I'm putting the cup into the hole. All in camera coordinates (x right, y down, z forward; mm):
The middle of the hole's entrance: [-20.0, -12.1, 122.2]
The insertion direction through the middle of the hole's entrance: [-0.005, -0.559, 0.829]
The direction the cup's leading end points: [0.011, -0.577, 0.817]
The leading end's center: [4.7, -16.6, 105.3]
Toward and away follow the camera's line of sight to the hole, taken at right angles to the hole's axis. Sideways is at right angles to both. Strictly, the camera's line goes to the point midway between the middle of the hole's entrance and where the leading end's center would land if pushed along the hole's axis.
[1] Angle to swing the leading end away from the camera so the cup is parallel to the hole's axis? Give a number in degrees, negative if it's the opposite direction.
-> 1

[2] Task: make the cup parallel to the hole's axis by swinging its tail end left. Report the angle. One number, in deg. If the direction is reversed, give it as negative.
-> -1

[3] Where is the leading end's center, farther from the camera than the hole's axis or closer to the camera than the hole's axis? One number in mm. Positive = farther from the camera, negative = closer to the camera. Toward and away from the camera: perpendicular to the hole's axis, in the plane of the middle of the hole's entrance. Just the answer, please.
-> -16.3

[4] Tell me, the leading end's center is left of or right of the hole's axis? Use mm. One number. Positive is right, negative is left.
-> 22.6
